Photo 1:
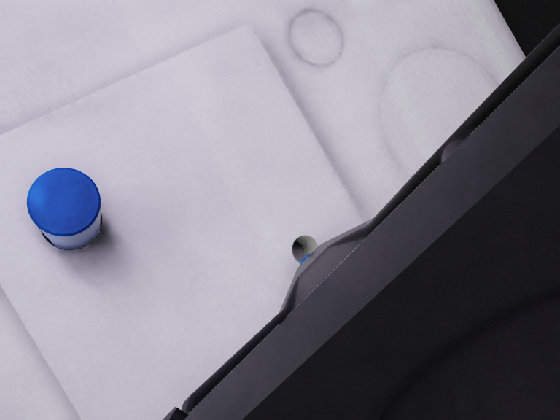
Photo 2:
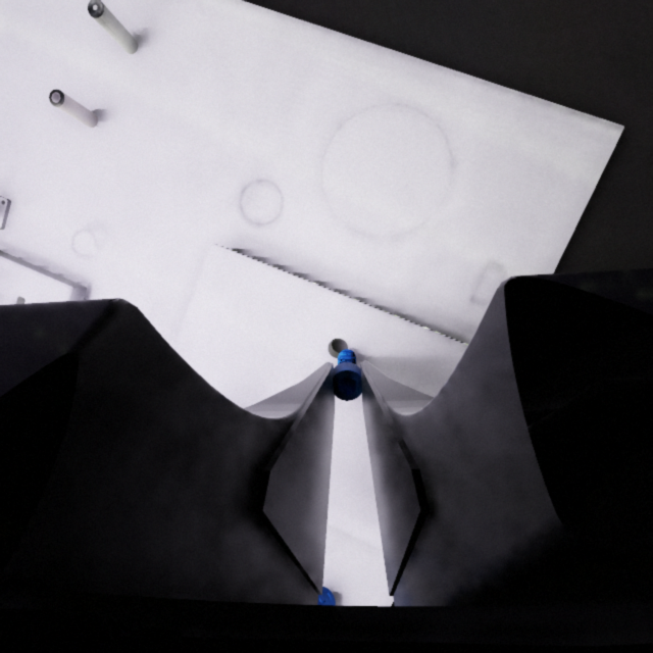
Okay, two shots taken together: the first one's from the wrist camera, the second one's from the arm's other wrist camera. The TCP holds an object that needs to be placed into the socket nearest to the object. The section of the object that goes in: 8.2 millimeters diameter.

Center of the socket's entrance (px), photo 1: (305,249)
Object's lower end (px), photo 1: (311,266)
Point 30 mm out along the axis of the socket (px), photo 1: (343,241)
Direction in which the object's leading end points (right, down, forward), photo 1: [-0.23, -0.05, 0.97]
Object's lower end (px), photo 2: (346,357)
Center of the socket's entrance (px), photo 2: (338,348)
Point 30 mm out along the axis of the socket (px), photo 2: (331,361)
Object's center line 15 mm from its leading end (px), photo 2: (346,370)
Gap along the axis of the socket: 1.9 mm
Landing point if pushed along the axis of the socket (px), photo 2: (347,356)
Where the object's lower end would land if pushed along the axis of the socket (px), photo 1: (309,266)

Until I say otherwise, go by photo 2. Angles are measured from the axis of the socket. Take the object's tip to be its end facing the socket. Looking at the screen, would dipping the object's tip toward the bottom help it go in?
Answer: Yes

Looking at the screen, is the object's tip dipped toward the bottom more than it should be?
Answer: No

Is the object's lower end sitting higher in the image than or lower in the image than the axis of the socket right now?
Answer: Lower

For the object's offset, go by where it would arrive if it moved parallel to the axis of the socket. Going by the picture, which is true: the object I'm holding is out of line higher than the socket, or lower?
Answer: lower

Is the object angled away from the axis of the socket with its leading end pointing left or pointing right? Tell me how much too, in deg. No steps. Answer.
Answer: 3.3 deg left

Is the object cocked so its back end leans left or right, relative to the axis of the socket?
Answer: Right

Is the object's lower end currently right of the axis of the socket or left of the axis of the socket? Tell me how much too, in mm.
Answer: 4.2 mm right
